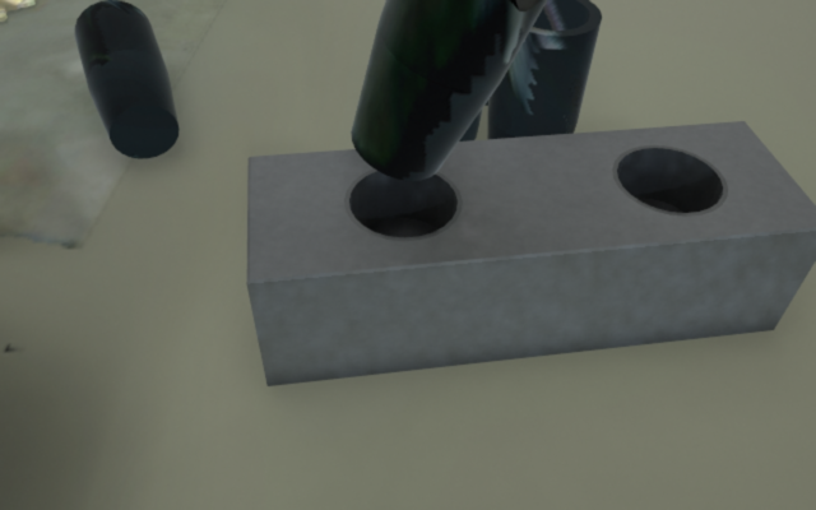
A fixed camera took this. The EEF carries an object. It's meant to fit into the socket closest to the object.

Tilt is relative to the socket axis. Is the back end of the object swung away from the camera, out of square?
No
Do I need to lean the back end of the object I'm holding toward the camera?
No.
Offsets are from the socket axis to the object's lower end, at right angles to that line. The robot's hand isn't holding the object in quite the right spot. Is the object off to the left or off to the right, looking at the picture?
It's off to the left.
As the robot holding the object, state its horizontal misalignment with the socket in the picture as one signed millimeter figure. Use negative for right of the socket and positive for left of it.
+1.4 mm
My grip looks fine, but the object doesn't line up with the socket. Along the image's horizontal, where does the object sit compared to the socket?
To the left of it.
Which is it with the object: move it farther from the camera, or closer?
Move it closer to the camera, 1.3 mm.
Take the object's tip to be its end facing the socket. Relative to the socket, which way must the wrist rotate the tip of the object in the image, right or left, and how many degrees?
Right, 18 degrees
